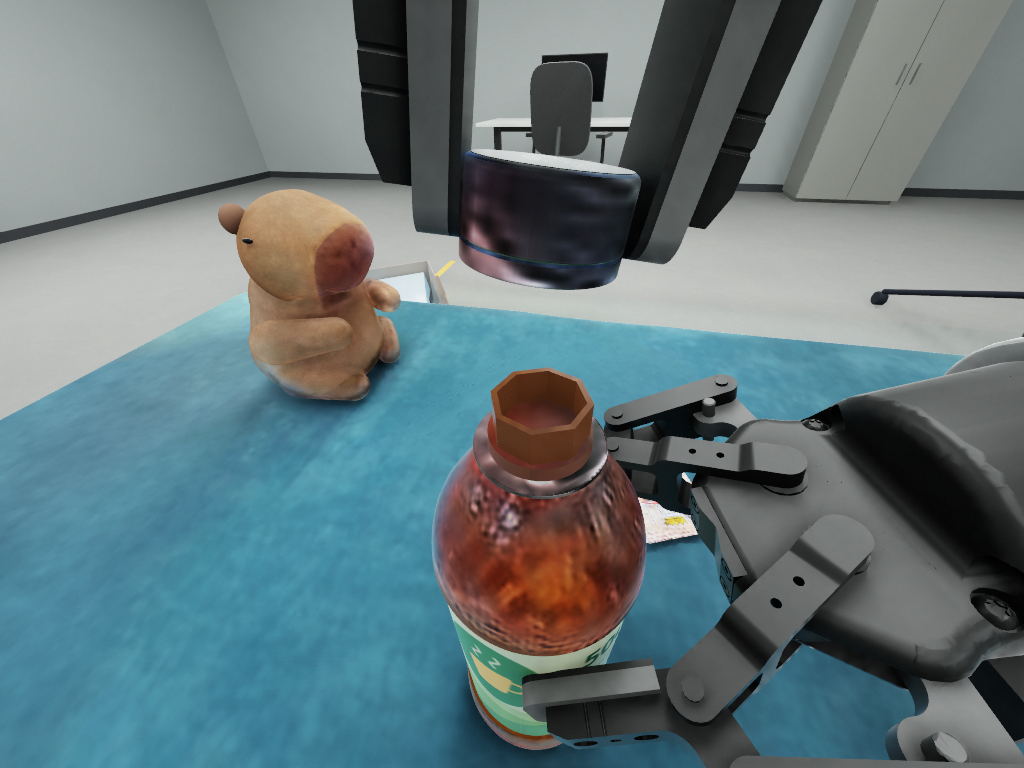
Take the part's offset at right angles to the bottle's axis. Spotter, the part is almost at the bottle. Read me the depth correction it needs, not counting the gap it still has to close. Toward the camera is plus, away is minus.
+3 mm
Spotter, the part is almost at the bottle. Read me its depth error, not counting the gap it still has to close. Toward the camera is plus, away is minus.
-3 mm
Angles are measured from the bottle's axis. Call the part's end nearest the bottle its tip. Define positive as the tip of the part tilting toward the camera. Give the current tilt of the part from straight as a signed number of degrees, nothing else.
4
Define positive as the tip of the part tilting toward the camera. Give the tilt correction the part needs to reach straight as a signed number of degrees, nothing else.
-4
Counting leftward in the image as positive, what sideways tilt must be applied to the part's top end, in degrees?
7°
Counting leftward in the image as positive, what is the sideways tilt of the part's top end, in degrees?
-7°
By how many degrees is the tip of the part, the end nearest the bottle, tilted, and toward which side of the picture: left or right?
7° to the left
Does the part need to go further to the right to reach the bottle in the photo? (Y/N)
Y
